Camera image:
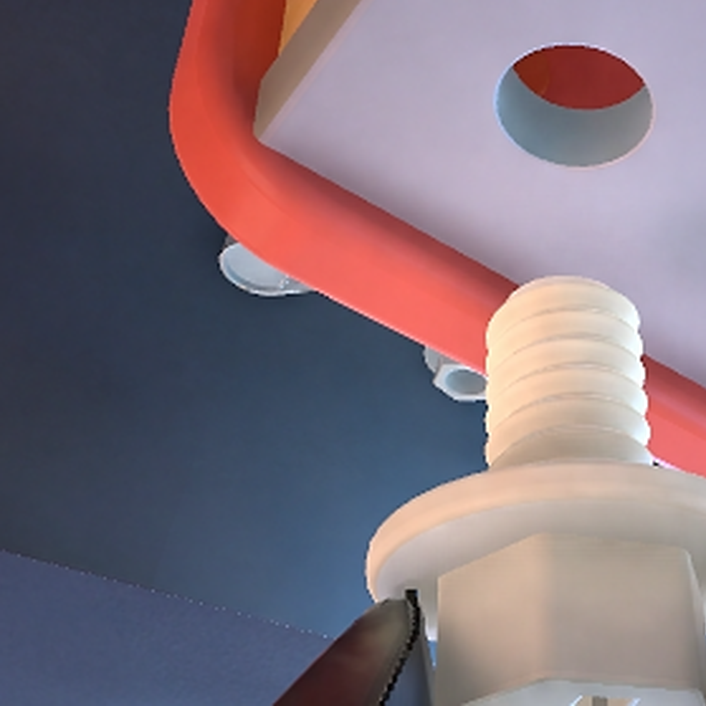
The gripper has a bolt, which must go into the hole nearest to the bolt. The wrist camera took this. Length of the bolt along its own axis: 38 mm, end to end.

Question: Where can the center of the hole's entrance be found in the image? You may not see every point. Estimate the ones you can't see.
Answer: [573, 109]
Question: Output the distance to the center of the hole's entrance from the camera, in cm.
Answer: 11.5 cm
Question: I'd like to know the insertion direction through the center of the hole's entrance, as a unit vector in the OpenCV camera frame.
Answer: [0.09, -0.76, 0.64]
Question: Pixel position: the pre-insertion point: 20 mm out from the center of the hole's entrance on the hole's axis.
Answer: [555, 258]
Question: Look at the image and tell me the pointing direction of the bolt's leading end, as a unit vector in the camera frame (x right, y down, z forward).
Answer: [-0.03, -0.80, 0.60]
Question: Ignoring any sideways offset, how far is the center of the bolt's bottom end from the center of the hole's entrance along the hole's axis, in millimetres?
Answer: 18.7 mm
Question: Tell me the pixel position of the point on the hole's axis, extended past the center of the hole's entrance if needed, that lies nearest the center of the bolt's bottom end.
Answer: [556, 248]
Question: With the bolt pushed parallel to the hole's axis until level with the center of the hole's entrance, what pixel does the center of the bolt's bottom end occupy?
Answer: [581, 173]
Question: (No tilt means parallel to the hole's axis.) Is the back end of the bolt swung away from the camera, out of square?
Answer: Yes
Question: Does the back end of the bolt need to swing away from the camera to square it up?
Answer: No
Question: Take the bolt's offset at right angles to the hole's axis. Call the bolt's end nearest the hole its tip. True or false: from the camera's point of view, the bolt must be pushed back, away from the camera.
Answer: False
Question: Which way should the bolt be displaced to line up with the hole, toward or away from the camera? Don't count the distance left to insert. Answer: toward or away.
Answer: toward
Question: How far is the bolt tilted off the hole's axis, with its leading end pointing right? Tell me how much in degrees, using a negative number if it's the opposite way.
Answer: -7
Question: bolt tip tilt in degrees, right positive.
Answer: -7
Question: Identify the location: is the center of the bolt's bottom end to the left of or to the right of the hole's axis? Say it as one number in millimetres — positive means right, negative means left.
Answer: 1.6
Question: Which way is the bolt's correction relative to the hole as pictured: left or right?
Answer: Left
